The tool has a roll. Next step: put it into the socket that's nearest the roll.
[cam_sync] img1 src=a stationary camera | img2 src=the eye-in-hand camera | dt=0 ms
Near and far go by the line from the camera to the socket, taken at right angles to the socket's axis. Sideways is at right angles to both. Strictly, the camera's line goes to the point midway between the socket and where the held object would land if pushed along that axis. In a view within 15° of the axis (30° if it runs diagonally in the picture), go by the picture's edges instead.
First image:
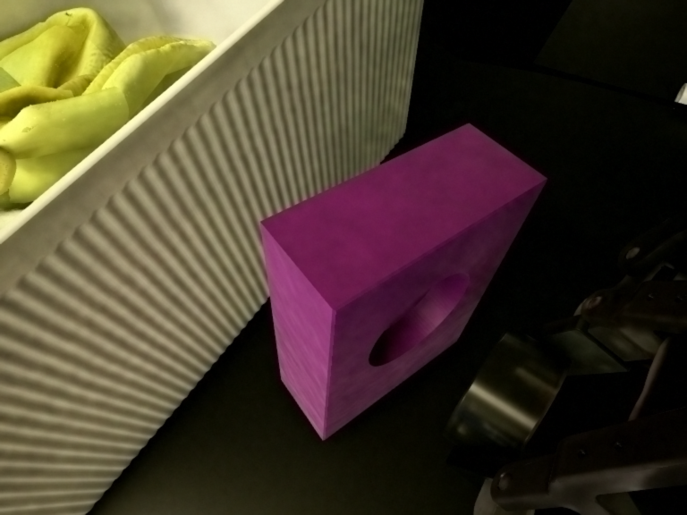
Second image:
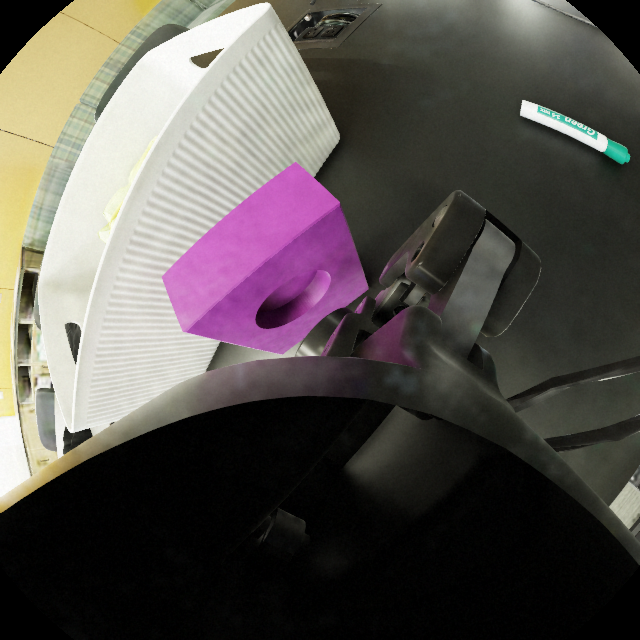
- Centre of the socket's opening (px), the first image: (420, 321)
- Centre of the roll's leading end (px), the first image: (476, 379)
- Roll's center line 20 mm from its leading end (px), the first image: (528, 413)
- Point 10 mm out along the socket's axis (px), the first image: (438, 339)
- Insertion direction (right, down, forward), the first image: [-0.60, -0.66, 0.46]
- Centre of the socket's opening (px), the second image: (294, 301)
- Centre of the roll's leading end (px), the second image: (322, 341)
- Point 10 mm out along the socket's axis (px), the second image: (303, 314)
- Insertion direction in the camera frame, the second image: [-0.55, -0.77, 0.31]
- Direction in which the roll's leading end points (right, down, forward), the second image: [-0.70, -0.59, 0.41]
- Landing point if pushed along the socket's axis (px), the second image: (295, 301)
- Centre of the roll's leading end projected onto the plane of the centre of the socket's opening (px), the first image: (421, 320)
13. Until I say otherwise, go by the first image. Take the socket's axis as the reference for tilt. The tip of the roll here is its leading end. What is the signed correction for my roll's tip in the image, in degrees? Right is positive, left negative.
14°
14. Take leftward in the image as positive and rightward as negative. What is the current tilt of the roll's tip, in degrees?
14°
